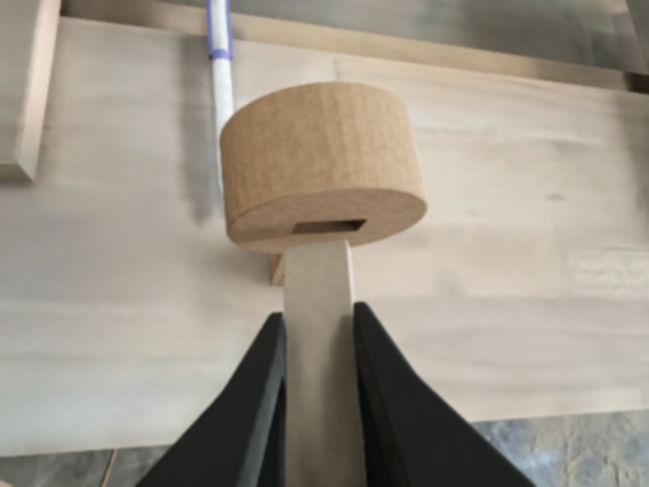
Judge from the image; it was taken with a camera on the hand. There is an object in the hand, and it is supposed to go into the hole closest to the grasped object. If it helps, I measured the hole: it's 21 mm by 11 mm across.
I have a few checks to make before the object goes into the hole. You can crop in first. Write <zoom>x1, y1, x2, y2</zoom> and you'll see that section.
<zoom>150, 147, 490, 487</zoom>
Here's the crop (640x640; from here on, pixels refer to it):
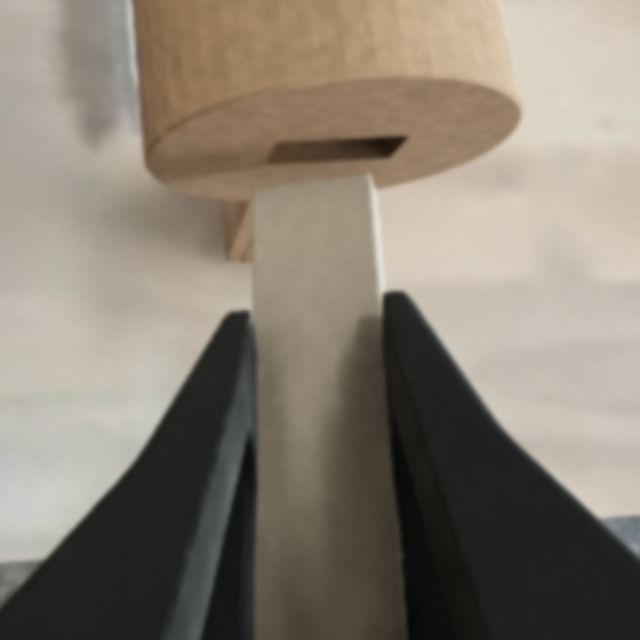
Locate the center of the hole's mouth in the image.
(335, 150)
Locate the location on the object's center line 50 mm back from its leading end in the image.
(331, 543)
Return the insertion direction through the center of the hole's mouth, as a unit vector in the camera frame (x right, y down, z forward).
[-0.13, -0.96, 0.26]
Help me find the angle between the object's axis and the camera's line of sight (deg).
59 degrees
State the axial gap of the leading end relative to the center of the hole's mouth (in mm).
6.4 mm
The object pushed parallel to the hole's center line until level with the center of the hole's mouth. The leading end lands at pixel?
(310, 153)
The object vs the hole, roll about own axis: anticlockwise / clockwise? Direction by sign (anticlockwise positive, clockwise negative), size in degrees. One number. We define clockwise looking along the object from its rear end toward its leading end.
23
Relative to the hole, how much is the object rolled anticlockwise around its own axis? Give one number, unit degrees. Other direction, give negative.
23
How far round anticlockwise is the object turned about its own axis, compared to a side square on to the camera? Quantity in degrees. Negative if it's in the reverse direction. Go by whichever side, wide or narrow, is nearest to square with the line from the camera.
10
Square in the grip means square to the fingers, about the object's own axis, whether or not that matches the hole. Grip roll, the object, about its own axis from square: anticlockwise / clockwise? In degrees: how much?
anticlockwise, 10 degrees
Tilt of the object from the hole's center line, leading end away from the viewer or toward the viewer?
away
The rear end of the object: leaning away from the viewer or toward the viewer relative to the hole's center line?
toward
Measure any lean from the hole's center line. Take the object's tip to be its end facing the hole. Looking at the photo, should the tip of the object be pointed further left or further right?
It should be pointed further left.
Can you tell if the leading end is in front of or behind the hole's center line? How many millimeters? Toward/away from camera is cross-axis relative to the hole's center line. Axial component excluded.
in front, 0.4 mm
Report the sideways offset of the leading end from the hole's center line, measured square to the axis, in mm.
3.9 mm
